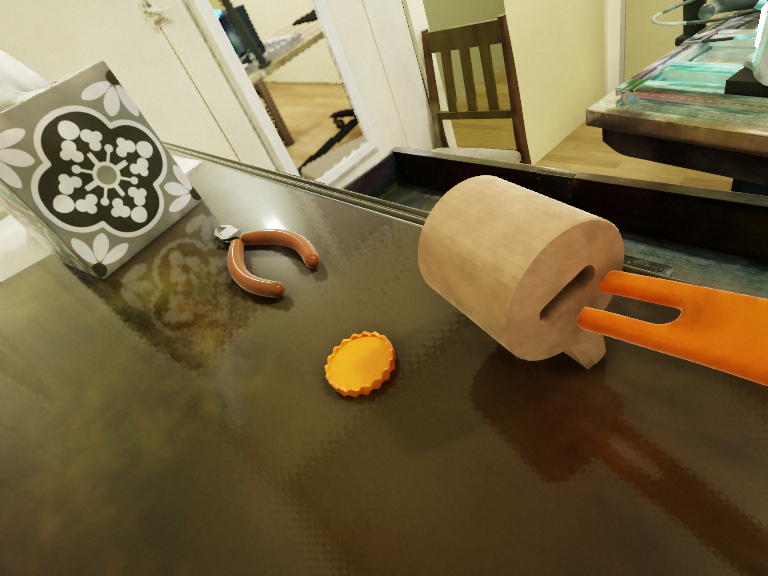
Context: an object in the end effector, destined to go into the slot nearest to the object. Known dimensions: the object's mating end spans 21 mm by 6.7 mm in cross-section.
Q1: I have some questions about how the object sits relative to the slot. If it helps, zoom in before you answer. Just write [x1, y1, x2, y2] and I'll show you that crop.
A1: [450, 160, 760, 470]
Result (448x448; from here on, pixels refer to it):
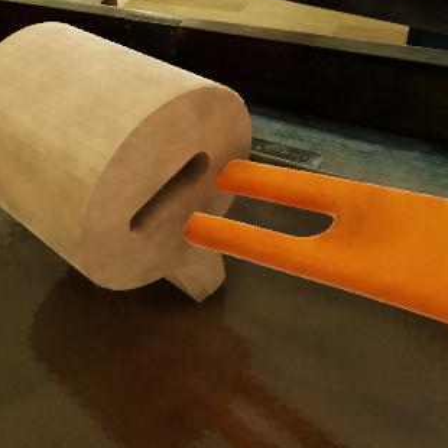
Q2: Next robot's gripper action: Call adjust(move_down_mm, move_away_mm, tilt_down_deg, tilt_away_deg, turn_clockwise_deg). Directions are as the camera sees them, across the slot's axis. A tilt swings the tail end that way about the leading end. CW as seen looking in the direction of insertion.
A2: adjust(2.9, -6.9, 14, 7, 0)
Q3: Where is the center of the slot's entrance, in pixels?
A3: (170, 195)
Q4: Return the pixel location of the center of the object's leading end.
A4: (207, 200)
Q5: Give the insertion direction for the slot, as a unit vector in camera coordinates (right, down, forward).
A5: [-0.47, -0.45, 0.76]
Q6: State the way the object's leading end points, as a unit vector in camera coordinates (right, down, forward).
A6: [-0.48, -0.19, 0.86]
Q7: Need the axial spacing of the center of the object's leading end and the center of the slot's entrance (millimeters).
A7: 4 mm
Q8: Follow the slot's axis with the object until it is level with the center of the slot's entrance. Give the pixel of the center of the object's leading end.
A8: (193, 192)
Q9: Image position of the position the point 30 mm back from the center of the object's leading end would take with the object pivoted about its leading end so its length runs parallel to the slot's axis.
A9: (352, 282)
